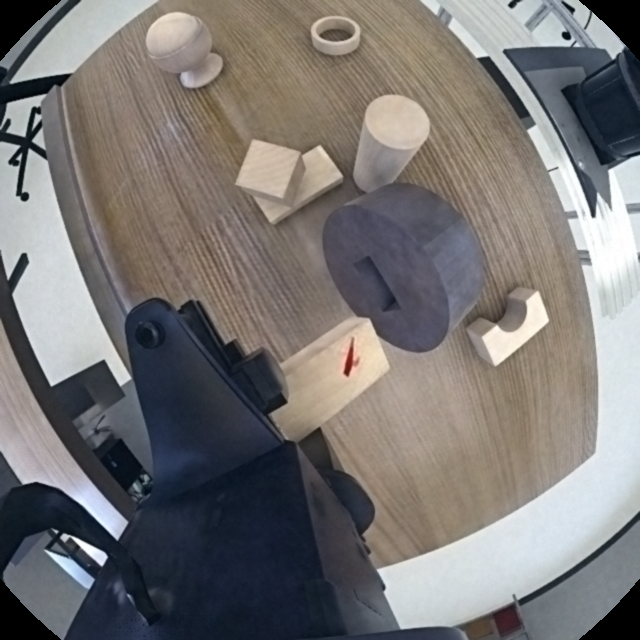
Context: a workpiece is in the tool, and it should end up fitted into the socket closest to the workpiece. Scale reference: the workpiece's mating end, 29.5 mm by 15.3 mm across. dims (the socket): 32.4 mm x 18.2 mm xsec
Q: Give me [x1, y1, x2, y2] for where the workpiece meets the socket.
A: [200, 210, 480, 490]
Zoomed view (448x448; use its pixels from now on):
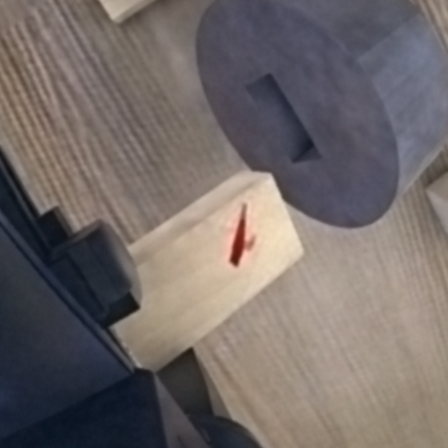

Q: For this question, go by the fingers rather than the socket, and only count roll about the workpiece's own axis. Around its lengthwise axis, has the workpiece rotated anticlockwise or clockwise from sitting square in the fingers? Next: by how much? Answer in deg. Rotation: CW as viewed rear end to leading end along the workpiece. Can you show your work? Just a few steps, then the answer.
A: Across its leading end, its midline runs from (256, 169) to (290, 249)
Square in the fingers, that would run from (251, 170) to (295, 250)
So it's rolled about 11° clockwise
So: 11 degrees clockwise

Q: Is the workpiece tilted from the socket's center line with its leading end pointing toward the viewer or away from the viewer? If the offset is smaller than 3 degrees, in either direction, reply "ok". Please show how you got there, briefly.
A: If it were straight, the workpiece would be seen about 66° from end-on
It's seen about 62° from end-on
Its rear end leans 66 - 62 = 4° toward the viewer, so its leading end points away from the viewer
So: away

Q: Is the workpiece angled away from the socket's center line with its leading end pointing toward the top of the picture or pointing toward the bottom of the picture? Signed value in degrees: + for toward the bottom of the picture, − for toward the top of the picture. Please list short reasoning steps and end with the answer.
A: Leading end at (274, 211)
50 mm back along its center line: (143, 309)
If it were straight, that would be at (146, 315)
The difference has a component of 7.8 px toward the top of the picture
At about 3.61 px/mm, that's 7.8 / 3.61 = 2.2 mm
Its rear end leans asin(2.2 / 50) = 3° that way, so its leading end points toward the bottom of the picture
So: 3

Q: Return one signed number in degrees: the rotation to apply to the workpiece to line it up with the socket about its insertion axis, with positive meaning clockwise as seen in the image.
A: -10

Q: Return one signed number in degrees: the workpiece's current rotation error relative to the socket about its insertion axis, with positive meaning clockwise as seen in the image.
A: 10

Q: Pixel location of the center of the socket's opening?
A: (282, 120)

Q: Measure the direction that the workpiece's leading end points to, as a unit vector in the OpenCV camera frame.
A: [0.77, -0.51, 0.38]

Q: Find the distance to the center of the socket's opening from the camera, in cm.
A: 15.3 cm

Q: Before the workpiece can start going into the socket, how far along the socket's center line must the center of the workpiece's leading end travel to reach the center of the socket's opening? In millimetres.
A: 23.6 mm

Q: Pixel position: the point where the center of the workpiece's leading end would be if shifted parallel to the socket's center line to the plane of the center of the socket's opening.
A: (323, 168)
